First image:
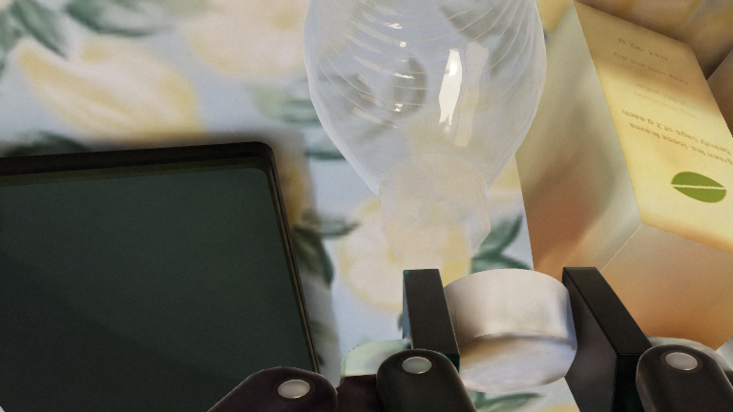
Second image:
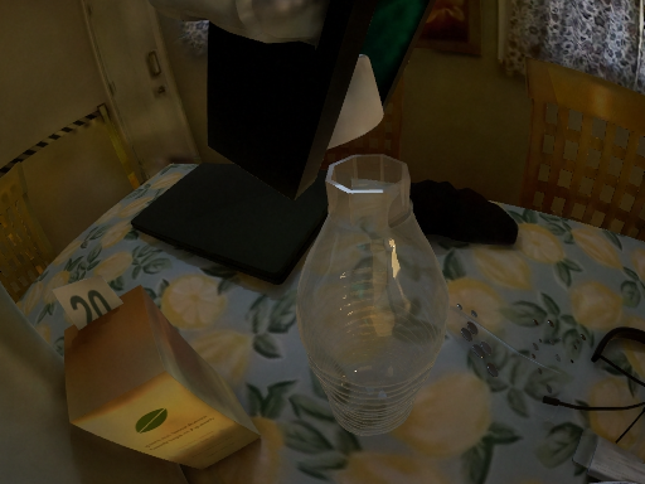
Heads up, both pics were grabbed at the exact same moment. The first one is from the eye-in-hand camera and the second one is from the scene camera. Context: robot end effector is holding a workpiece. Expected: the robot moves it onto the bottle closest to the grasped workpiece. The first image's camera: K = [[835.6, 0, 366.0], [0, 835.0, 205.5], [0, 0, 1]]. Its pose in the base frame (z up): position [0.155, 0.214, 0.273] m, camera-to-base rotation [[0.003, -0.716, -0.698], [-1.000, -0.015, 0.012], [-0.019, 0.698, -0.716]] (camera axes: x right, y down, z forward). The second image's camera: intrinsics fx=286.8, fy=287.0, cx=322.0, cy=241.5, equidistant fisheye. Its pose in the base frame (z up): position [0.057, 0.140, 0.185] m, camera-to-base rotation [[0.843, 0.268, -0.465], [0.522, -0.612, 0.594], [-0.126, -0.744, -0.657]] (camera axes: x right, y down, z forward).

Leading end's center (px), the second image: [319, 132]
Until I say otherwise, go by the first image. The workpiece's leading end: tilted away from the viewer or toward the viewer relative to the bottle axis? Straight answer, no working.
Toward
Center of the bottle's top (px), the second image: [368, 171]
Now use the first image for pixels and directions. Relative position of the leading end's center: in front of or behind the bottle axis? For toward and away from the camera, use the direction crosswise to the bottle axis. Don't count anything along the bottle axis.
Behind
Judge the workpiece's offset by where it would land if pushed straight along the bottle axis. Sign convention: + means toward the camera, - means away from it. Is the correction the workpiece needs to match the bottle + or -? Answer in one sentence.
The correction is +.
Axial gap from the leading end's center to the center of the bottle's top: 15 mm
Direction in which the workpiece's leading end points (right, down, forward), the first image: [-0.01, -0.81, 0.58]
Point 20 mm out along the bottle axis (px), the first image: [439, 304]
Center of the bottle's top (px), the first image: [435, 230]
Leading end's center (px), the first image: [499, 302]
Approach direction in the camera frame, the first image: [0.02, -0.70, 0.72]
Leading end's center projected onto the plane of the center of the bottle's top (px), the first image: [492, 247]
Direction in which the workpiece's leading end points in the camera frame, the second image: [0.29, 0.76, 0.58]
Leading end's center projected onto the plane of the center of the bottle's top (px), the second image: [327, 191]
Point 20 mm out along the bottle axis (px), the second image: [363, 97]
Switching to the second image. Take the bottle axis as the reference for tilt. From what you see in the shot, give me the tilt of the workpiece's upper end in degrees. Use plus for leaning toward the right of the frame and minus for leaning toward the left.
-10°
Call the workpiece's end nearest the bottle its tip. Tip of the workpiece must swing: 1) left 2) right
1
